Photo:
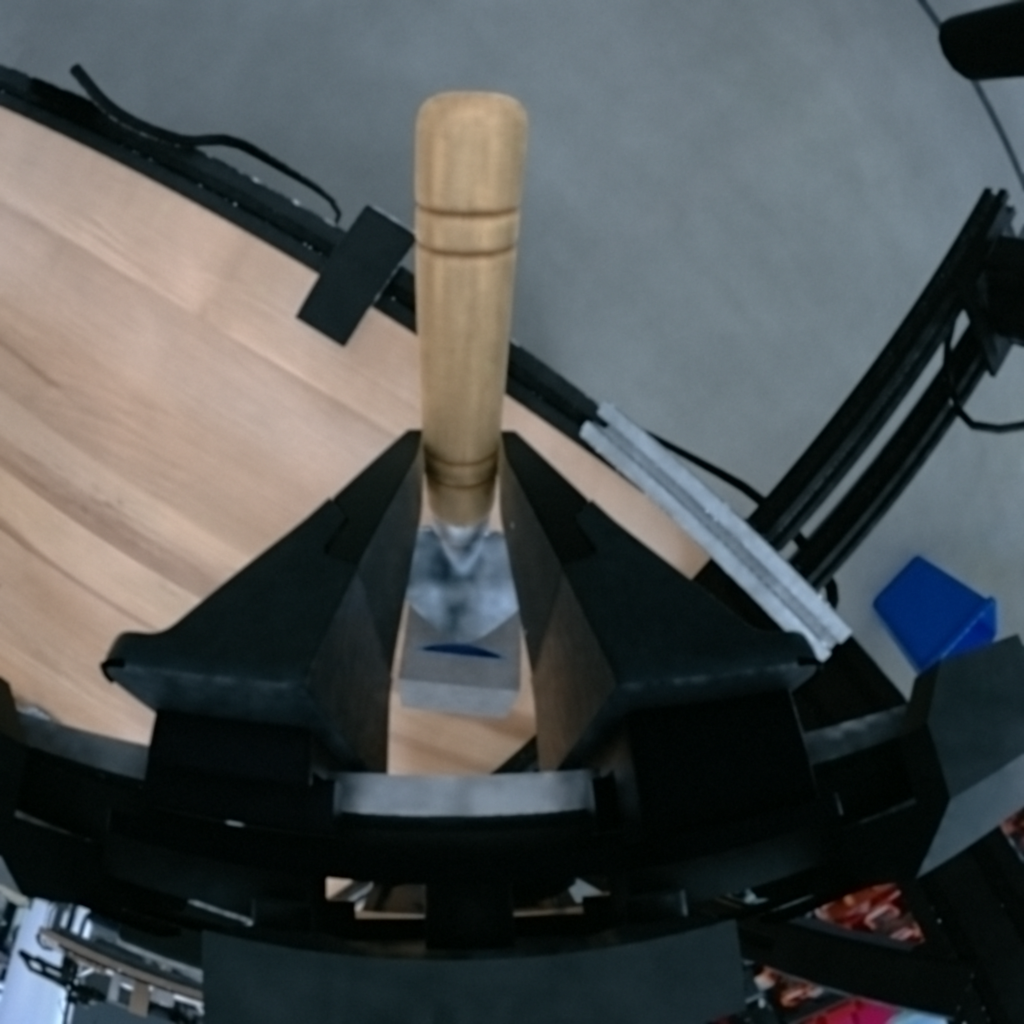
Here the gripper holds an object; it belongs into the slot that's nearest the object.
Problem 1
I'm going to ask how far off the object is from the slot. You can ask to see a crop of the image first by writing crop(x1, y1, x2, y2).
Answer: crop(330, 390, 620, 680)
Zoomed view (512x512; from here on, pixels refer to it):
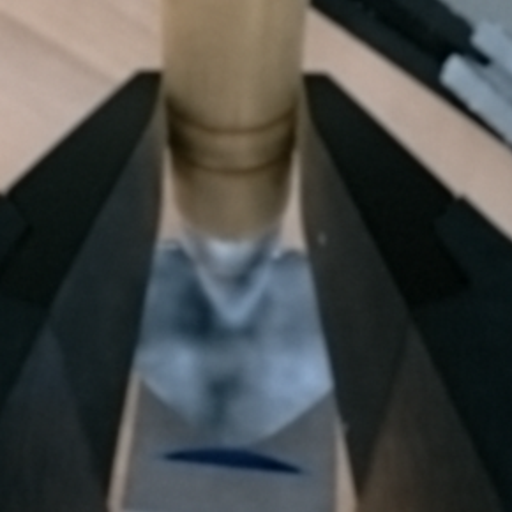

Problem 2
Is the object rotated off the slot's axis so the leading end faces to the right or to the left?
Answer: Right

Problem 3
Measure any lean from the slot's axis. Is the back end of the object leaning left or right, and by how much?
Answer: Left, 5°

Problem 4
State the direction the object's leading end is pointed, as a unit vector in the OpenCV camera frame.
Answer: [-0.08, 0.64, 0.76]

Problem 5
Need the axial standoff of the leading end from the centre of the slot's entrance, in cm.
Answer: 1.43

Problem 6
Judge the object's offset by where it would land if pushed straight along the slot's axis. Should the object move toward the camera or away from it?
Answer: away

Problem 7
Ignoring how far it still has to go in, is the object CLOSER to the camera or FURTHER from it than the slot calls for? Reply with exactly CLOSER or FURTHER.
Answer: CLOSER

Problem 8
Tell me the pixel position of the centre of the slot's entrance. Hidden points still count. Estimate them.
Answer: [233, 458]

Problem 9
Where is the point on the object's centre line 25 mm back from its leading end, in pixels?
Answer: [234, 390]

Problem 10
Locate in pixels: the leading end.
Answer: [235, 445]

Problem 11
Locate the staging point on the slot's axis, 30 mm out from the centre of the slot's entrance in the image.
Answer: [244, 400]

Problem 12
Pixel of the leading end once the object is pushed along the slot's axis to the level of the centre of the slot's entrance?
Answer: [230, 470]
